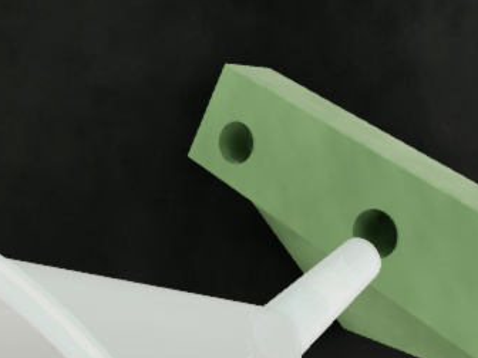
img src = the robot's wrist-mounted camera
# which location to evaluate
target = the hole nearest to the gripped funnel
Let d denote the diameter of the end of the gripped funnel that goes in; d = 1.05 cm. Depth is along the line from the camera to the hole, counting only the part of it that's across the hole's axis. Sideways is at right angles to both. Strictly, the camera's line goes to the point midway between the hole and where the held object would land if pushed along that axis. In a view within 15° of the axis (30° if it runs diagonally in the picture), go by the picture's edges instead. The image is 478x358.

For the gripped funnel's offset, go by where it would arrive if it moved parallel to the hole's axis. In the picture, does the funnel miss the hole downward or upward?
It misses downward in the picture.
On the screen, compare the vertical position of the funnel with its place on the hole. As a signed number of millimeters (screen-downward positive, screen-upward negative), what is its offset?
+4.4 mm
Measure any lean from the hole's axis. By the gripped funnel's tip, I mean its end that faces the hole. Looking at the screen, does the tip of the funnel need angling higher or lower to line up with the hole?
Lower
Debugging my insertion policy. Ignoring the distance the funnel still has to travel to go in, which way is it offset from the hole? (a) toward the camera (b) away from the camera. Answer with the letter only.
a
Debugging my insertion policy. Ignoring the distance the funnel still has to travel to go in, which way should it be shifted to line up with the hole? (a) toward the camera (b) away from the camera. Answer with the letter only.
b
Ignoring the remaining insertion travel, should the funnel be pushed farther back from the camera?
Yes.
